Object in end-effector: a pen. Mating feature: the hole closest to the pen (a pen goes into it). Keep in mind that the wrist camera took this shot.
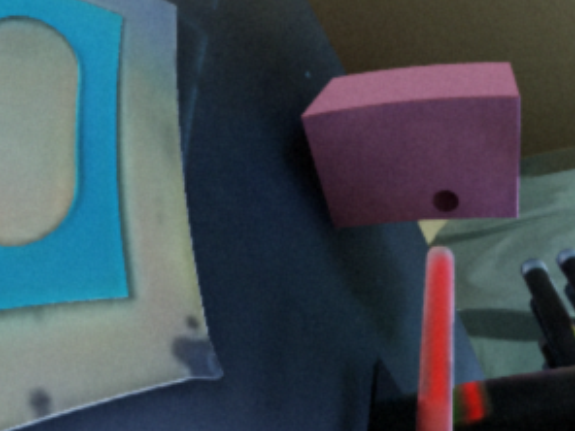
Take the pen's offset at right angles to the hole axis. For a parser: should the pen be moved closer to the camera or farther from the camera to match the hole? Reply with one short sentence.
It should be moved farther from the camera.
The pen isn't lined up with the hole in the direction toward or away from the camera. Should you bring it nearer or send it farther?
Farther
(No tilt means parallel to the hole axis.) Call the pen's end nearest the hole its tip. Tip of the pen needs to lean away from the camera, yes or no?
Yes
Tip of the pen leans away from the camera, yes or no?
No
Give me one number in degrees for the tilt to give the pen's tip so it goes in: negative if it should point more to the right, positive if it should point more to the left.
-2°
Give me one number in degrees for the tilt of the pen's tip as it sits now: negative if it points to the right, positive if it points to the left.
+2°
